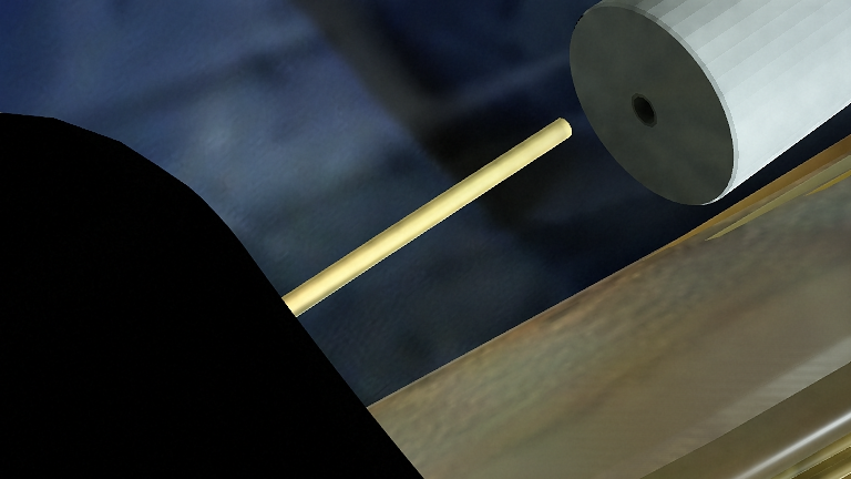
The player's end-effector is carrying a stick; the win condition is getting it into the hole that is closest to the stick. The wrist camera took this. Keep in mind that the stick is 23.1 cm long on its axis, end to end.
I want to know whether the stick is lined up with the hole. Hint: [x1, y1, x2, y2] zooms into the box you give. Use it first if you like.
[470, 0, 750, 280]
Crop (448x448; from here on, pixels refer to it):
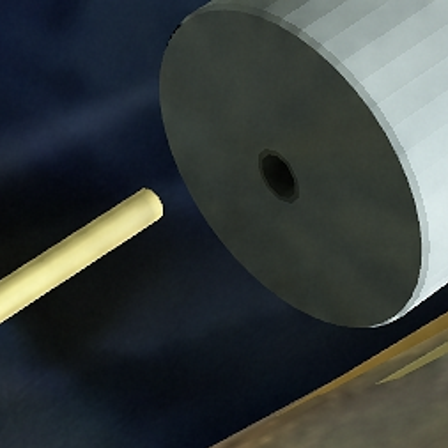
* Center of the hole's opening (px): (278, 176)
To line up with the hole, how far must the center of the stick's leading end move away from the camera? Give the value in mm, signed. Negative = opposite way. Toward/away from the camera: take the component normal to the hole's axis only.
-3.5
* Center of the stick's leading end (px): (151, 203)
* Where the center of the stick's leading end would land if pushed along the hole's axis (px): (237, 146)
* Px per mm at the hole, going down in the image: 9.1
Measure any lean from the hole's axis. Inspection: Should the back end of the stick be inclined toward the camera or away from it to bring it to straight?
The back end should be inclined 5° away from the camera.
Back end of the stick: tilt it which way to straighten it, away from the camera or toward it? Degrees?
Away from the camera, 5°
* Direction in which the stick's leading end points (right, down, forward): [0.79, -0.54, 0.29]
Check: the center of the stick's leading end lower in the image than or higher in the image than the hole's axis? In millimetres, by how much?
Higher, 5.3 mm
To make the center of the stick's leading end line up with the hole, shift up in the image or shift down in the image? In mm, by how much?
Down, 5.3 mm
